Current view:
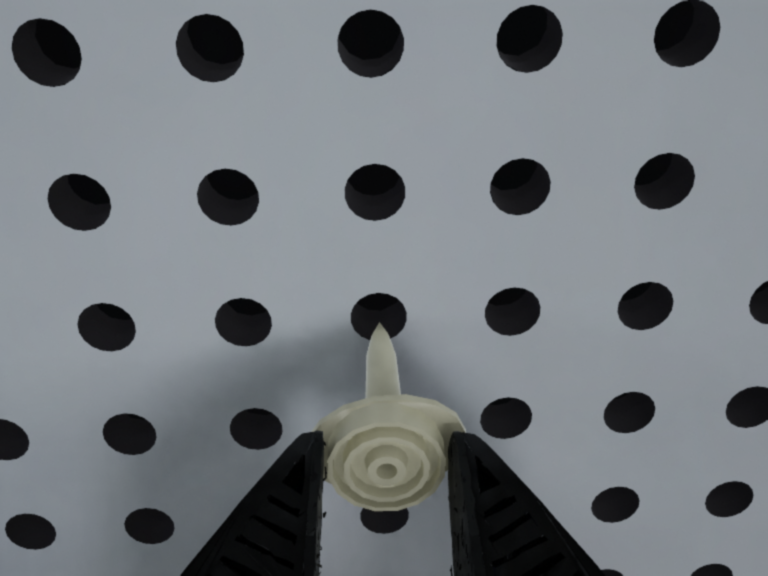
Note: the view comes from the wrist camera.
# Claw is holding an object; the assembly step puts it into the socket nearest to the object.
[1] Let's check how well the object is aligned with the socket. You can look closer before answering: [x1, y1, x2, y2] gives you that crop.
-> [300, 250, 500, 450]
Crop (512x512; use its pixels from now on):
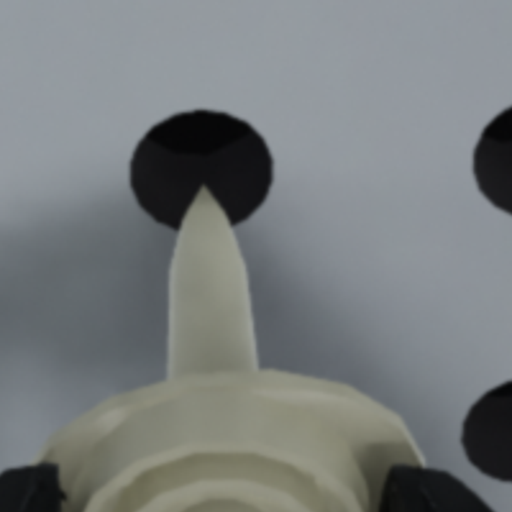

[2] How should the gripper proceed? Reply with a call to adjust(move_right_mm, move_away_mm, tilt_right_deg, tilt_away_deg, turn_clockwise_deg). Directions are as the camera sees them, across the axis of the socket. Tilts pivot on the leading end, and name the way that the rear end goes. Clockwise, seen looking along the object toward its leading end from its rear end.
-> adjust(-0.1, -0.2, 1, -1, 0)

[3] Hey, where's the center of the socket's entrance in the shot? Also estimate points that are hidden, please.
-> (201, 172)

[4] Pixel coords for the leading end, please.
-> (203, 184)

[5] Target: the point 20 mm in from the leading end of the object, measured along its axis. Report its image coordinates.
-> (212, 358)

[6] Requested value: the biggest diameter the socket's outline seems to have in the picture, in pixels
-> 144

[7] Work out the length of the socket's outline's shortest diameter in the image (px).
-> 122

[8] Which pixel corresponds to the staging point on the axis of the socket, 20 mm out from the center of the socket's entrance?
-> (213, 337)

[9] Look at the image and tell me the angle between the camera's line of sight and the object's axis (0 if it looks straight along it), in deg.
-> 33

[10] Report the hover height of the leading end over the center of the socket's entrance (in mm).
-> 1.2

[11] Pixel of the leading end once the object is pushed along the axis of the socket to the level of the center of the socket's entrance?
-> (202, 175)

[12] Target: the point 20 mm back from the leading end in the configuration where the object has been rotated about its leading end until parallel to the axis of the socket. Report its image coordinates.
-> (215, 352)
